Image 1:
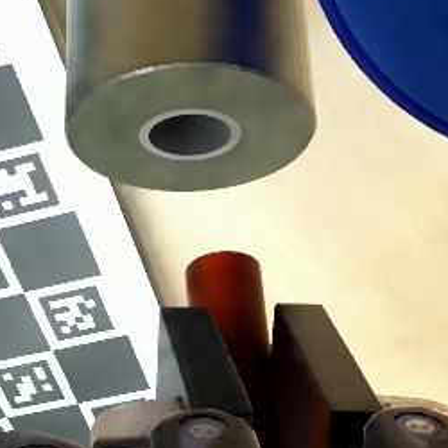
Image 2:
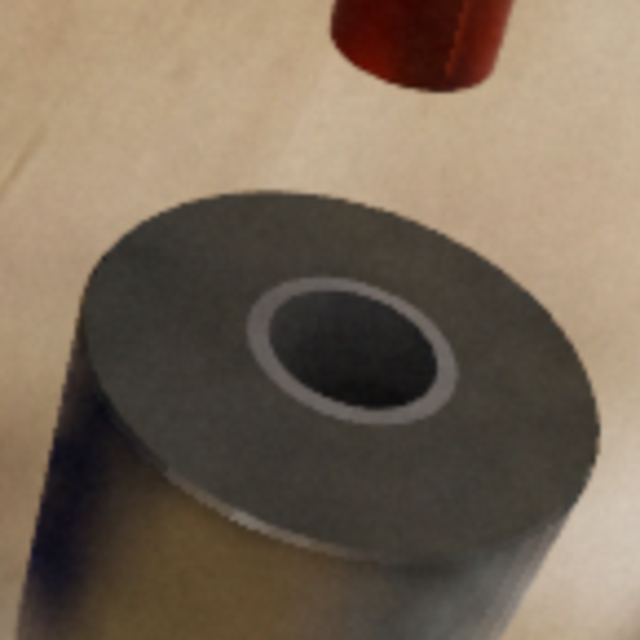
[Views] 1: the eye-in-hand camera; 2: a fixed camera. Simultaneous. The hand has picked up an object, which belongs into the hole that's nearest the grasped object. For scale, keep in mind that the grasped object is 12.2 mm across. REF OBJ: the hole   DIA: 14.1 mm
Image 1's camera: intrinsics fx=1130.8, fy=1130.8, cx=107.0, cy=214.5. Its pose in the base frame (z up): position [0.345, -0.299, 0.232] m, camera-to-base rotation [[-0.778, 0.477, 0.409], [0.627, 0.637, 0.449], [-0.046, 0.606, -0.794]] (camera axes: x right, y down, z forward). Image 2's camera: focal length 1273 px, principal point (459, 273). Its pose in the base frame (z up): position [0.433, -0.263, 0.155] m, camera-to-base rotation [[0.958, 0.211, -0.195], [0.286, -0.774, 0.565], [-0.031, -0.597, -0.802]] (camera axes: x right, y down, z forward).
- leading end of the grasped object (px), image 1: (222, 267)
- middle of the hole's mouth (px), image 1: (190, 135)
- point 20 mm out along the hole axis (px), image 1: (193, 241)
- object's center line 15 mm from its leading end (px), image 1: (230, 353)
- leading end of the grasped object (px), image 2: (411, 52)
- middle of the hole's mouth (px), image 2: (354, 346)
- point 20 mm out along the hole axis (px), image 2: (430, 141)
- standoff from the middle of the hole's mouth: 24.7 mm
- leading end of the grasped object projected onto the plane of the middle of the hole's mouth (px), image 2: (321, 312)
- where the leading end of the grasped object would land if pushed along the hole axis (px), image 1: (216, 134)

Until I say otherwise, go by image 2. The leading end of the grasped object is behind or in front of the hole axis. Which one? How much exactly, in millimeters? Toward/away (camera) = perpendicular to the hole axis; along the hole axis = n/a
behind, 2.9 mm

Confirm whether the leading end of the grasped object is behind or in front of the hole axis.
behind

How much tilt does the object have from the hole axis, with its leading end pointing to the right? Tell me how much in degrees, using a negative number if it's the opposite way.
4

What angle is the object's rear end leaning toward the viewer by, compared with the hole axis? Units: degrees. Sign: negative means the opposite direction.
1

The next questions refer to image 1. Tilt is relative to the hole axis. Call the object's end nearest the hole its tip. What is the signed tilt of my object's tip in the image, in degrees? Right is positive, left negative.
-2°
